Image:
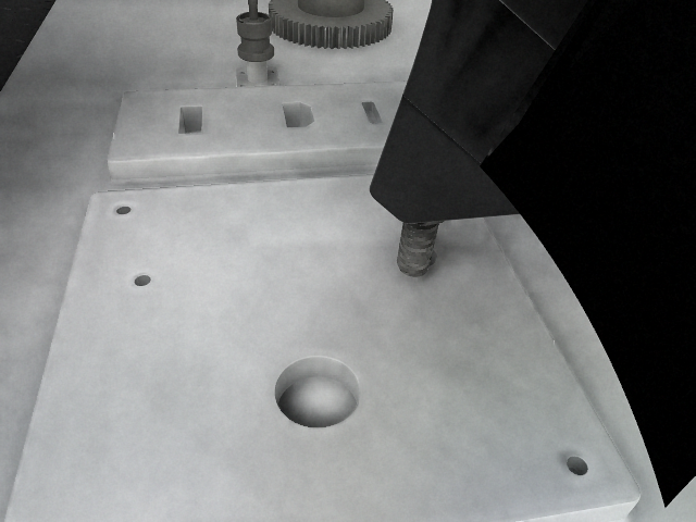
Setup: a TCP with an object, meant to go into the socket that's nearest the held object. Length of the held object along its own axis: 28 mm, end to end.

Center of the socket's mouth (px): [419, 254]
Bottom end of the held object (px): [412, 264]
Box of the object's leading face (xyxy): [396, 252, 429, 277]
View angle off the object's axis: 41.7°
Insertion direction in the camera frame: [-0.04, 0.75, 0.66]
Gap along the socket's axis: 2.2 mm
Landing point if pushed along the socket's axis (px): [411, 271]
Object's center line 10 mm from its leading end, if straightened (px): [417, 233]
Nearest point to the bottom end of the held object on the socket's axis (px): [420, 248]

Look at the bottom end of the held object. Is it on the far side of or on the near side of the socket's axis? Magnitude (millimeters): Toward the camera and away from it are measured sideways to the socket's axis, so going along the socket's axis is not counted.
6.7 mm to the near side

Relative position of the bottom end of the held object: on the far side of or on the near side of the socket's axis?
Near side

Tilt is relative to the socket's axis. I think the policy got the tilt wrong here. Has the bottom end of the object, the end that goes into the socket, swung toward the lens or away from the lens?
away

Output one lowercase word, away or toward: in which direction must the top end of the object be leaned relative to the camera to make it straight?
away
